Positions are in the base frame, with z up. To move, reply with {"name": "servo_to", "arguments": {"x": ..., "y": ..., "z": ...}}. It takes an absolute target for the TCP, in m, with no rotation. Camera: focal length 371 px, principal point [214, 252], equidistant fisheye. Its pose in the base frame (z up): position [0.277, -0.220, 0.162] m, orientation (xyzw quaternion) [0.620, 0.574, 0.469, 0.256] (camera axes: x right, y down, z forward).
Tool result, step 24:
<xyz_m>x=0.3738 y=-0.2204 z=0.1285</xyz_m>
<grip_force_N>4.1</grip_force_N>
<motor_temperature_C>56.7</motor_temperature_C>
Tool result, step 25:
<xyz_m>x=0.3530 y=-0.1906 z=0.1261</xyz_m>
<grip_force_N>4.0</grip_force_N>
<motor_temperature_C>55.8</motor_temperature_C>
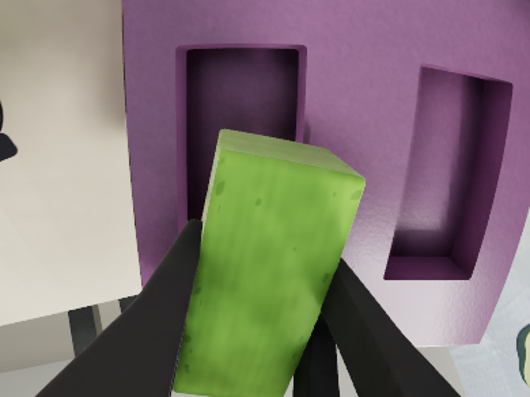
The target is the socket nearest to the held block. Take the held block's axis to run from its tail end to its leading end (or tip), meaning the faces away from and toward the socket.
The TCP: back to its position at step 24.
{"name": "servo_to", "arguments": {"x": 0.3738, "y": -0.2204, "z": 0.1285}}
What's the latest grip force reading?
4.0 N
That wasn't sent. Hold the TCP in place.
{"name": "servo_to", "arguments": {"x": 0.3530, "y": -0.1906, "z": 0.1261}}
